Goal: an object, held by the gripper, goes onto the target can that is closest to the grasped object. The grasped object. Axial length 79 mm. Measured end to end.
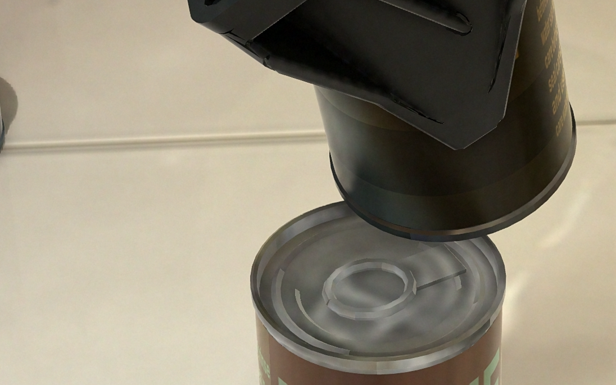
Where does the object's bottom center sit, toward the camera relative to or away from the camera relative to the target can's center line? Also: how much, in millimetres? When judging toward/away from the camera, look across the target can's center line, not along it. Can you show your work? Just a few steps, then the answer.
Bottom at (453, 147), target can at (377, 275)
Gap along the axis ≈ 8.3 mm
Pushed straight on, it lands at (453, 177)
Its miss has a component of 97.1 px away from the camera
Scale that way ≈ 2.94 px/mm
Offset = 97.1 / 2.94 = 33.0 mm
Answer: Away, 33.0 mm

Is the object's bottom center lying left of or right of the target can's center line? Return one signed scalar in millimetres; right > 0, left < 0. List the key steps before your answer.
Bottom at (453, 147), target can at (377, 275)
Gap along the axis ≈ 8.3 mm
Pushed straight on, it lands at (453, 177)
Its miss has a component of 76.1 px right
Scale that way ≈ 4.68 px/mm
Offset = 76.1 / 4.68 = 16.3 mm
Answer: 16.3

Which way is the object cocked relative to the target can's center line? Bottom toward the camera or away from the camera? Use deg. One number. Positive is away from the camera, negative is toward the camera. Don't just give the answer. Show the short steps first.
If it were straight, the object would be seen about 53° from end-on
It's seen about 42° from end-on
Its back end leans 53 - 42 = 11° toward the camera, so its bottom points away from the camera
Answer: 11

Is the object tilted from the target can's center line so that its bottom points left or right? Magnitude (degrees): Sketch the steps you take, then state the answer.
Bottom at (453, 147)
10 mm back along its center line: (446, 116)
If it were straight, that would be at (453, 110)
The difference has a component of 6.6 px left
At about 4.68 px/mm, that's 6.6 / 4.68 = 1.4 mm
Its back end leans asin(1.4 / 10) = 8° that way, so its bottom points right
Answer: Right, 8°
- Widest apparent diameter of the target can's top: 257 px
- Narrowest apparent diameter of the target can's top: 163 px
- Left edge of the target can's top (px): (248, 276)
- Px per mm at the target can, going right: 4.8
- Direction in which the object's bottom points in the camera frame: [0.19, 0.64, 0.74]
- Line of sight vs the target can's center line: 50°
